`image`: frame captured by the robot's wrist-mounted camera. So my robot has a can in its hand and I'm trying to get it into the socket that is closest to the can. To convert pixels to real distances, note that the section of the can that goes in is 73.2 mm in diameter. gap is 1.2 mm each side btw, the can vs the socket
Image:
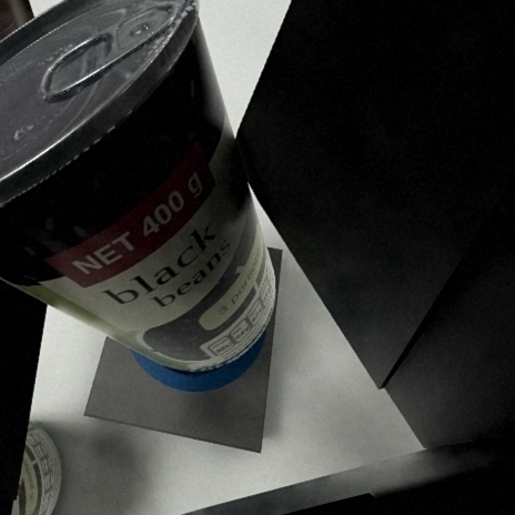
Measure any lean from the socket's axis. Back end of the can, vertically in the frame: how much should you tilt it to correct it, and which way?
12°, down

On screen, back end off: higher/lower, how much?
Higher, 12°

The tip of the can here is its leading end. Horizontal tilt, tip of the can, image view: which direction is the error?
Right

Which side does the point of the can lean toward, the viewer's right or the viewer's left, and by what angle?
The viewer's right, 23°

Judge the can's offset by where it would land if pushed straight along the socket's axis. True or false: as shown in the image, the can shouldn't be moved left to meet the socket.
True

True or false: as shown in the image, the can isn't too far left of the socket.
False

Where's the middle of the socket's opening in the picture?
(196, 314)

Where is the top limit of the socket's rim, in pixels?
(195, 260)

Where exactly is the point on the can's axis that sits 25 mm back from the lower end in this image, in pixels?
(179, 269)

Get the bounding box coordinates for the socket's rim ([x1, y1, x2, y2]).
[137, 260, 253, 376]

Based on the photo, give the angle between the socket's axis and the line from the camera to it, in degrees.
10

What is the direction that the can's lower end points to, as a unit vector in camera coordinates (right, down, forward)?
[0.35, 0.49, 0.79]

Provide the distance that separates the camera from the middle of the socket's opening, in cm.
19.8 cm

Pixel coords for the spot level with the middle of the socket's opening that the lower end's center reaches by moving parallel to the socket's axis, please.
(194, 314)

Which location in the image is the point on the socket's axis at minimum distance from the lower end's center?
(201, 295)
